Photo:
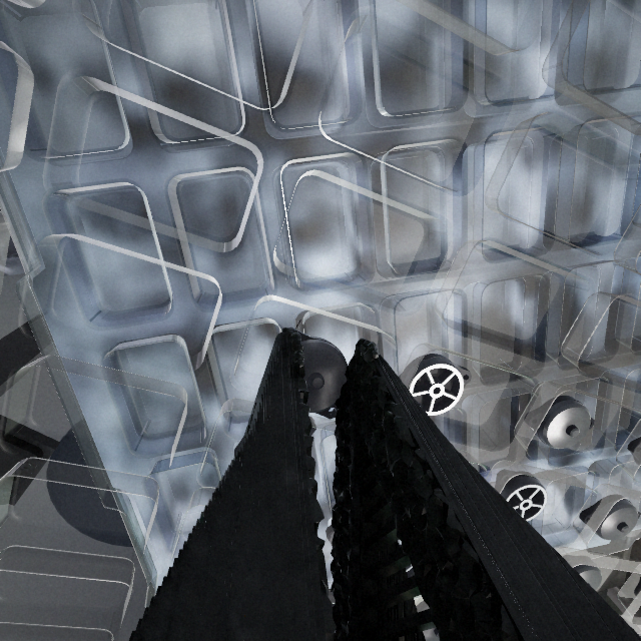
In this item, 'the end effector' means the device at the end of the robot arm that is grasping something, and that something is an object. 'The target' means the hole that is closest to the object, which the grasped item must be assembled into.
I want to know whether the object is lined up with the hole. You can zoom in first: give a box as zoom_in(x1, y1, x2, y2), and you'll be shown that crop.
zoom_in(150, 240, 440, 530)
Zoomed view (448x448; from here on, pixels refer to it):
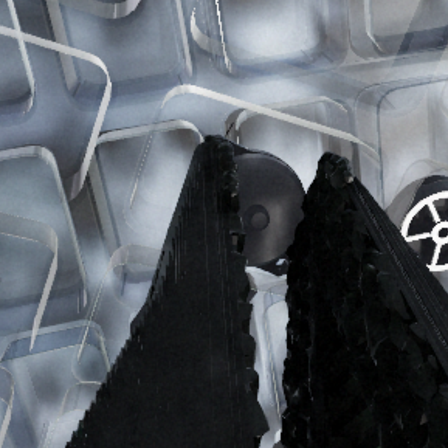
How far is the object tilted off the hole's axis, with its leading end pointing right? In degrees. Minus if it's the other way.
-6
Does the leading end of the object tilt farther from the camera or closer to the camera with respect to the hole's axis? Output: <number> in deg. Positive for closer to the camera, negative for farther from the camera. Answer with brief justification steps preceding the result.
If it were straight, the object would be seen about 28° from end-on
It's seen about 20° from end-on
Its rear end leans 28 - 20 = 8° closer to the camera, so its leading end points farther from the camera
=> -8
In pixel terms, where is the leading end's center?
(247, 204)
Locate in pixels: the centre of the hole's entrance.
(259, 189)
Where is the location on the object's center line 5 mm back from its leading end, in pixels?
(253, 213)
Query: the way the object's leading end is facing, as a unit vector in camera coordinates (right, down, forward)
[-0.23, -0.16, 0.96]
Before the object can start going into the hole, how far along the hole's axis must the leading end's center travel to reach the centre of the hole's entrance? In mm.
4.5 mm
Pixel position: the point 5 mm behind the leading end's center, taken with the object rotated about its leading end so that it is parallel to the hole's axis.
(252, 218)
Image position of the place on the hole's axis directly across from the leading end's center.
(264, 200)
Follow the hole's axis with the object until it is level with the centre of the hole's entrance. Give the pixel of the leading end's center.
(243, 192)
